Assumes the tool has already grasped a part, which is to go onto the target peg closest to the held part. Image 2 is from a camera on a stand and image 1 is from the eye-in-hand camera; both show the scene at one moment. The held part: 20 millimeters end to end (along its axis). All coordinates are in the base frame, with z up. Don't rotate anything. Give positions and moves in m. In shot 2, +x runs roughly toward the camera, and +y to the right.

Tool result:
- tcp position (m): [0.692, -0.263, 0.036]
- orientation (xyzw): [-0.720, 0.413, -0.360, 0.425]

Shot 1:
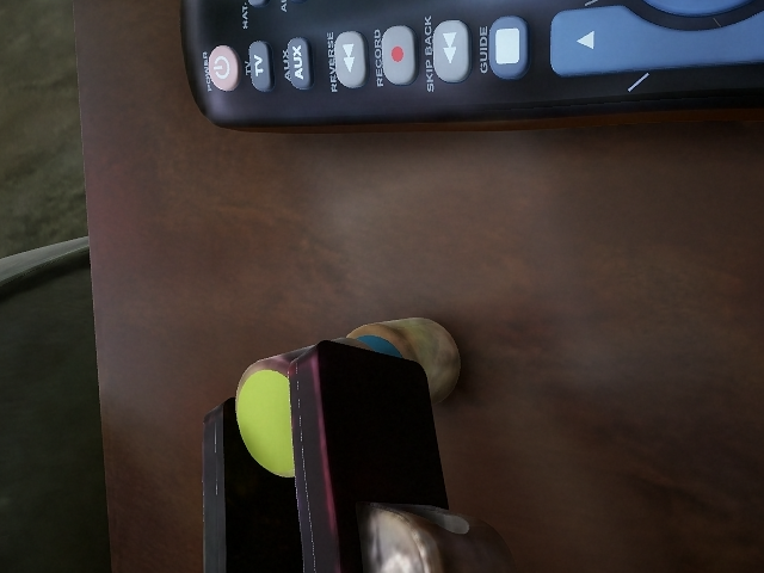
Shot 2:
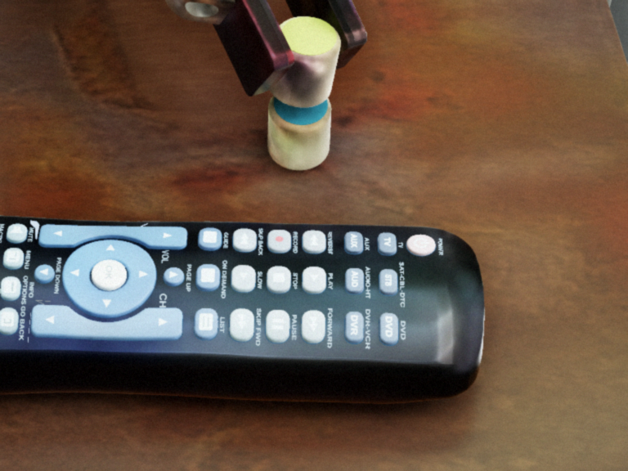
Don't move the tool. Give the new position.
[0.692, -0.263, 0.036]
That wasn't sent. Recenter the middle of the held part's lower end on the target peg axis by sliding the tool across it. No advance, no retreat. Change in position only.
[0.002, 0.000, 0.000]
